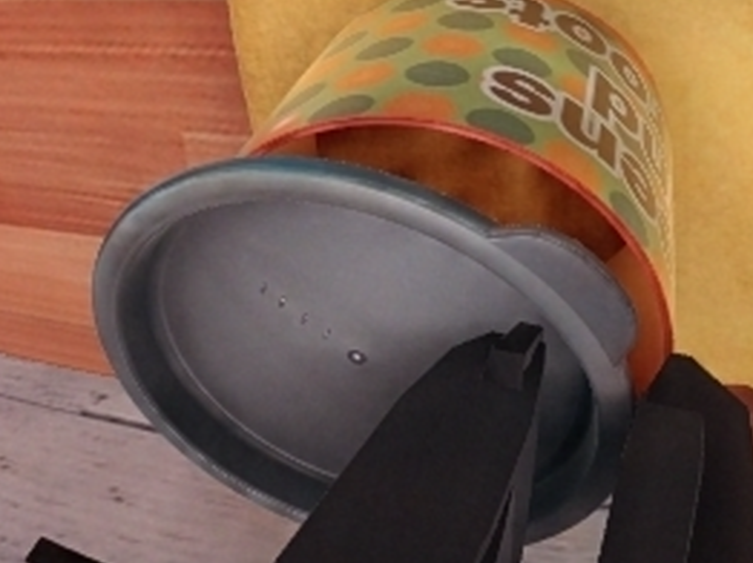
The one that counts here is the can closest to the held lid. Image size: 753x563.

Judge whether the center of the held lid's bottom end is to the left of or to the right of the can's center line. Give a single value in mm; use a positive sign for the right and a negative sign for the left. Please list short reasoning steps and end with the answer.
Leading end at [361, 362], can at [415, 347]
Gap along the axis ≈ 5.7 mm
Pushed straight in, it lands at [374, 332]
Its miss has a component of 43.5 px to the left
Scale that way ≈ 8.03 px/mm
Offset = 43.5 / 8.03 = 5.4 mm
So: -5.4
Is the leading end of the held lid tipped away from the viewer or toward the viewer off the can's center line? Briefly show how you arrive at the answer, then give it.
If it were straight, the held lid would be seen about 46° from end-on
It's seen about 52° from end-on
Its tail end leans 52 - 46 = 6° away from the viewer, so its leading end points toward the viewer
So: Toward
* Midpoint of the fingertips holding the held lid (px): [594, 413]
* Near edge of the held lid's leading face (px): [420, 193]
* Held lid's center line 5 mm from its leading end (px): [349, 393]
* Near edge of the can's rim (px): [497, 145]
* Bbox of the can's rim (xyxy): [188, 124, 663, 503]
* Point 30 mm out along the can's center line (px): [347, 540]
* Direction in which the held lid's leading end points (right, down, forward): [0.23, -0.67, 0.71]
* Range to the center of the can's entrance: 10.8 cm
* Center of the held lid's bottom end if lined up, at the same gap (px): [404, 378]
